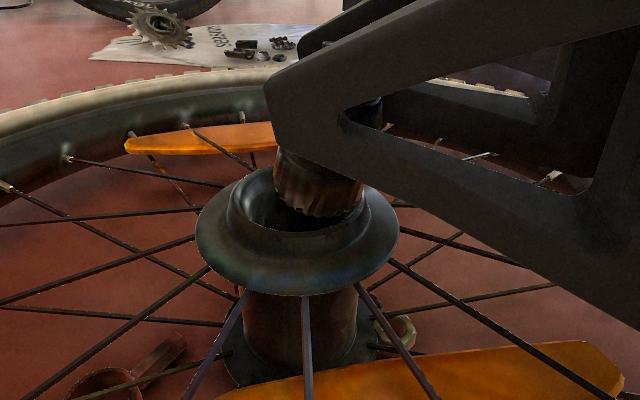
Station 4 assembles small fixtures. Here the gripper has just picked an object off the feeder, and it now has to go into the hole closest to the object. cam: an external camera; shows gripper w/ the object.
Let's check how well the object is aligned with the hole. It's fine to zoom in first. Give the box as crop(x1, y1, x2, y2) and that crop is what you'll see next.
crop(160, 20, 480, 340)
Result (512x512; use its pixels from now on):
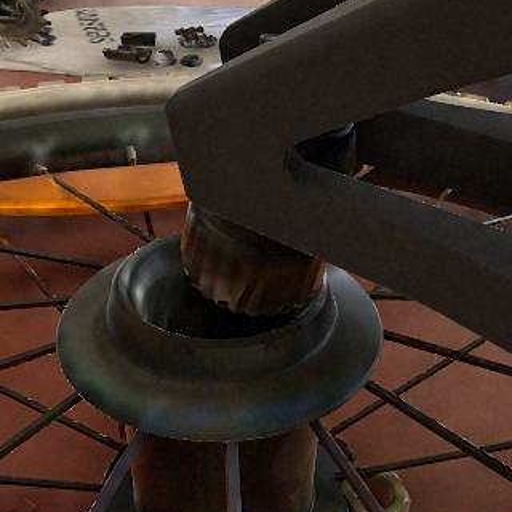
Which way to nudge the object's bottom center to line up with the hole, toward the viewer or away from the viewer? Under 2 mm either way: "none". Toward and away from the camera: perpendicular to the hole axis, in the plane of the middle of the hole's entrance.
Away
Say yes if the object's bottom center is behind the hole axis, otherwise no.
No
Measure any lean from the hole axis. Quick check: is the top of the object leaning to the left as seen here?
No.
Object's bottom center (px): [249, 271]
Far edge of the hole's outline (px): [222, 229]
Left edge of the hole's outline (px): [123, 275]
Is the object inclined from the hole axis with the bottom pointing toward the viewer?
No
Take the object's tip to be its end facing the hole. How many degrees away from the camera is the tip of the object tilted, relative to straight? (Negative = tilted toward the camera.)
10°
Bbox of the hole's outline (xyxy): [124, 229, 317, 336]
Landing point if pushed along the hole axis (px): [249, 291]
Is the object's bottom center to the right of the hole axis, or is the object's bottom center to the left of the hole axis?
Right
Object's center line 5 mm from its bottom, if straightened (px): [249, 245]
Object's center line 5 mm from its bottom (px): [255, 248]
